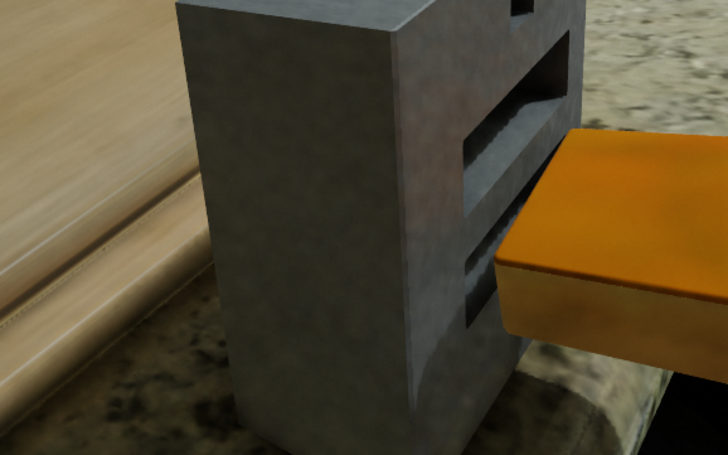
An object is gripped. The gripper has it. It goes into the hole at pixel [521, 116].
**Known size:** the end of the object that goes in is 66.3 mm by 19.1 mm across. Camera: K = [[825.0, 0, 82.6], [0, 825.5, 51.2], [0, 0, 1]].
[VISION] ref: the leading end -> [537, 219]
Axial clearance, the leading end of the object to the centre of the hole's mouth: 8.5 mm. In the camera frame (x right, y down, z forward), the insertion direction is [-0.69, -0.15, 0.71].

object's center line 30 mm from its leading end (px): [692, 239]
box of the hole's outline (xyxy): [462, 28, 569, 220]
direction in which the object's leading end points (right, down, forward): [-0.71, 0.00, 0.70]
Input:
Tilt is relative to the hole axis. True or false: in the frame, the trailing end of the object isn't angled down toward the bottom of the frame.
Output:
True
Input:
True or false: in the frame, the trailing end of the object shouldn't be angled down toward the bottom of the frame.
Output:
False
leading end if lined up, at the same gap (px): [559, 123]
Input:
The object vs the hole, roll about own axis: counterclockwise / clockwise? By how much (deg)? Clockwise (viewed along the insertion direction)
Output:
clockwise, 2 degrees
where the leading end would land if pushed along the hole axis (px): [500, 209]
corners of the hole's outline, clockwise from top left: [569, 28], [567, 96], [463, 220], [462, 141]
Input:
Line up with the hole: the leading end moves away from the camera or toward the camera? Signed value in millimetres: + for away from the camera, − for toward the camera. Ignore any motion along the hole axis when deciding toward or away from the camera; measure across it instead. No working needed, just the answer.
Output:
0.5
